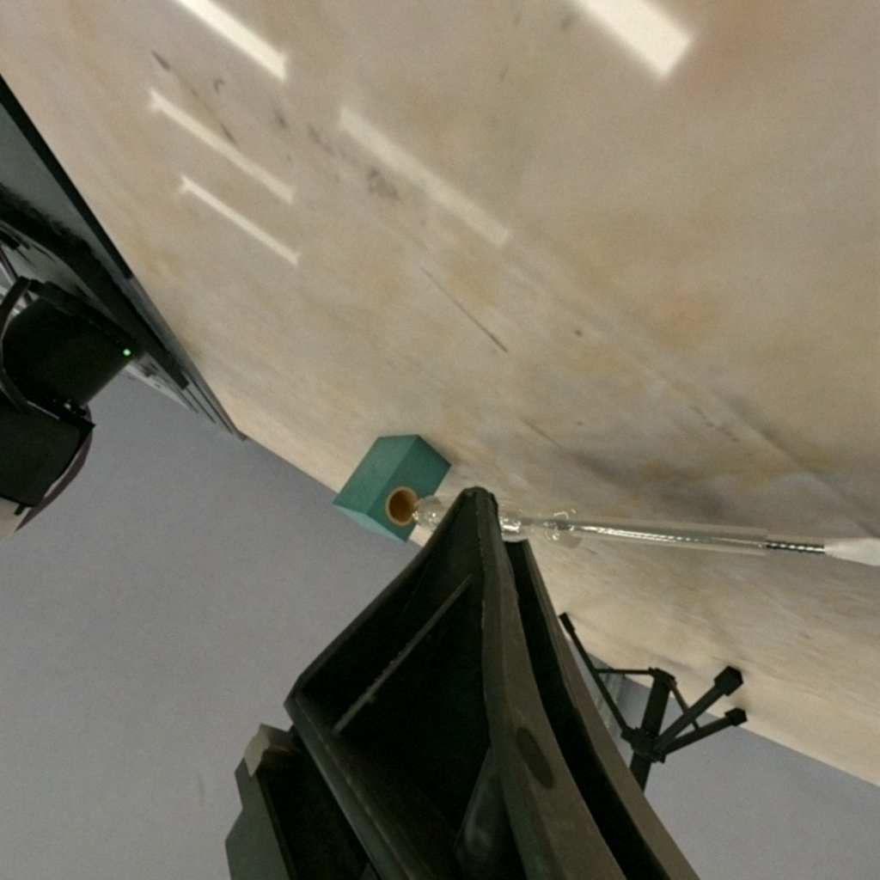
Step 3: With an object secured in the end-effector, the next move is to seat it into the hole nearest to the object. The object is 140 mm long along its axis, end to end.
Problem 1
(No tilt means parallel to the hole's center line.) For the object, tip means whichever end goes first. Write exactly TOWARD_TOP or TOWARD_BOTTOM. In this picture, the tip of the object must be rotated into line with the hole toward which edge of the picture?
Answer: TOWARD_TOP

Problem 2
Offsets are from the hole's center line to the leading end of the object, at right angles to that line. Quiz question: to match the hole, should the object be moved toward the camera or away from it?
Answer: Away from it

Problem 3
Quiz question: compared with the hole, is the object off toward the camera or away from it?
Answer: Toward it

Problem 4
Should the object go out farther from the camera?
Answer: Yes
